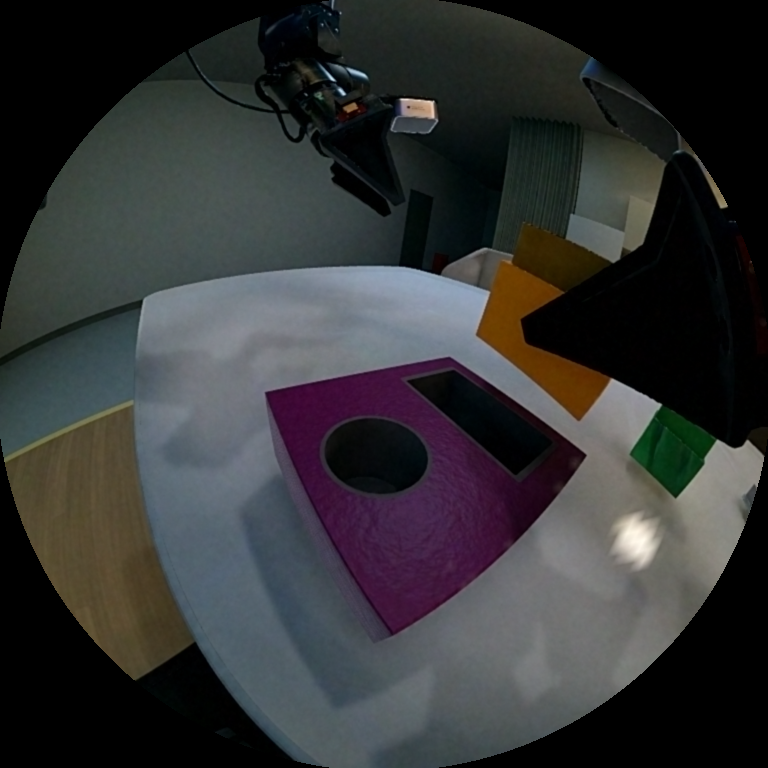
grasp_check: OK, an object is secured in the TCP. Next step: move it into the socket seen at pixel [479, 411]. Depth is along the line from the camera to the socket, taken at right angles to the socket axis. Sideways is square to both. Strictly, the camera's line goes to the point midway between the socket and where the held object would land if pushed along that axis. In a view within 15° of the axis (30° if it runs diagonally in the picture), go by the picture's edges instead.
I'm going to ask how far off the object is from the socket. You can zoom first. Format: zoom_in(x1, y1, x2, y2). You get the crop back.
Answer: zoom_in(280, 220, 630, 570)
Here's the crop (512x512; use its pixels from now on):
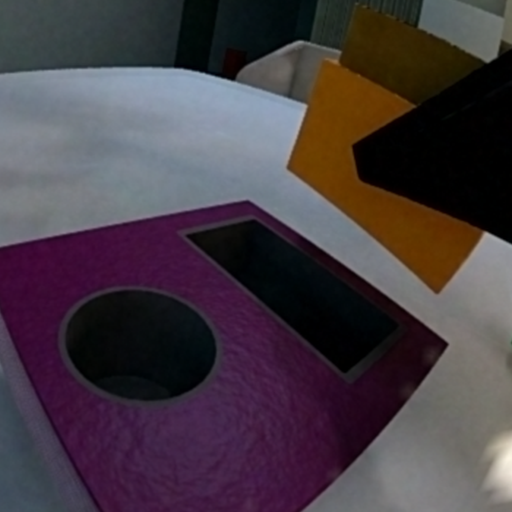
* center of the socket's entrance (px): (291, 279)
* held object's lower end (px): (379, 214)
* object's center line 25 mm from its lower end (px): (414, 146)
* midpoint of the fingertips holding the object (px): (383, 166)
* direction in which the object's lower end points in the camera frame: [-0.14, 0.75, 0.65]
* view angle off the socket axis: 59°
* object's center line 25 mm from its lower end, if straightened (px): (406, 140)
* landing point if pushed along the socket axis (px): (356, 267)

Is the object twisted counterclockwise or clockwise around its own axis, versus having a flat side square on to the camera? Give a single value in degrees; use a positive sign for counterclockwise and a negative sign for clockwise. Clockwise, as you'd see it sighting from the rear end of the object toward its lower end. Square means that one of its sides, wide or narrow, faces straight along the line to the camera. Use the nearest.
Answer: -16

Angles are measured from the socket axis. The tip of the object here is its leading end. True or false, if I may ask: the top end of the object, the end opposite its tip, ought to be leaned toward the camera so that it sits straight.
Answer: False

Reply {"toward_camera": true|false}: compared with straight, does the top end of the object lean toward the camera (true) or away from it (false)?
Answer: {"toward_camera": true}

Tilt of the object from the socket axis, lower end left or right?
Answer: left

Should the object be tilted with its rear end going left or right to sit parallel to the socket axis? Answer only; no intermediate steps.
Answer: left

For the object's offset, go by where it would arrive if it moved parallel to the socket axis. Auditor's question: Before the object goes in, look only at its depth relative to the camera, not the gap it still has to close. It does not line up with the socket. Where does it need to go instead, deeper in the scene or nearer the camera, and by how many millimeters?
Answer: Nearer the camera, 24.7 mm

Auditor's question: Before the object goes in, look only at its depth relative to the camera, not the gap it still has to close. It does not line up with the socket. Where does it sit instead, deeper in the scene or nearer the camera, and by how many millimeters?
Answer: Deeper in the scene, 24.7 mm
